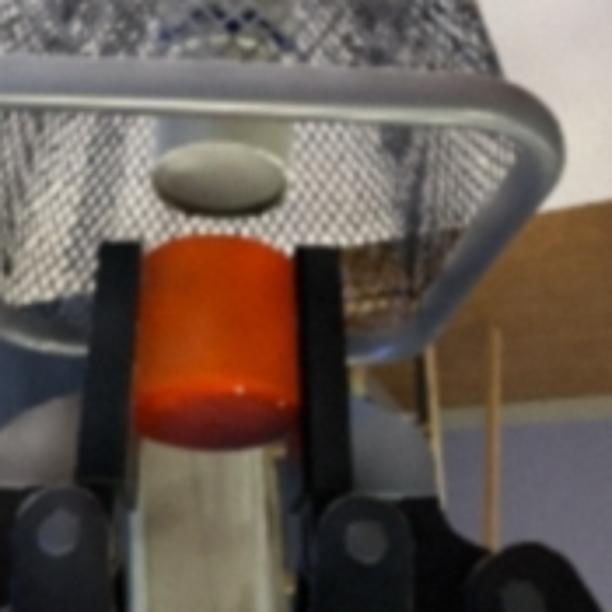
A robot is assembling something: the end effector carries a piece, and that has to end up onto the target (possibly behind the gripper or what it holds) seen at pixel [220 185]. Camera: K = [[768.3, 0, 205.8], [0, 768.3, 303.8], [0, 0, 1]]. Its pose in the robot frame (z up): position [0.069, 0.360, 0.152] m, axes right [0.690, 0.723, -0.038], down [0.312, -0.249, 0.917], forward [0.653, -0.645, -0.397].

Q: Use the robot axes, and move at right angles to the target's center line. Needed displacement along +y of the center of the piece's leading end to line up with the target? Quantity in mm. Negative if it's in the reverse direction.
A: 3
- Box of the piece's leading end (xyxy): [132, 232, 300, 320]
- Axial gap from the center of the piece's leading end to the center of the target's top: 15 mm
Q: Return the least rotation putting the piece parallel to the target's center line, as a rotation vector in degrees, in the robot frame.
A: [5, 4, 0]
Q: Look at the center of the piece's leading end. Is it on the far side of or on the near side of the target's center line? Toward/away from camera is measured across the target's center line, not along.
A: Far side
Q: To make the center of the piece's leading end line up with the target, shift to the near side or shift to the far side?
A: Near side
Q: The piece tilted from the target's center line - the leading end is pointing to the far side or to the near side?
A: Far side
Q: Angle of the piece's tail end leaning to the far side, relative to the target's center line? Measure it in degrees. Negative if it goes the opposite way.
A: -6
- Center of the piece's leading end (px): x=216, y=280
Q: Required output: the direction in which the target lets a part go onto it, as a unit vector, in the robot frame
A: [0.00, 0.00, -1.00]
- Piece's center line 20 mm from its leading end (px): x=213, y=395
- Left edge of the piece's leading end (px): x=132, y=278
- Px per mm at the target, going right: 6.1
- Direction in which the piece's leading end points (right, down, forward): [0.03, -0.87, 0.50]
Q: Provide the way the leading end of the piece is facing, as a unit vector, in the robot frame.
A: [0.07, -0.08, -0.99]
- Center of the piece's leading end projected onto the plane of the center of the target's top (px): x=219, y=198
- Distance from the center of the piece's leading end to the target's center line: 4 mm
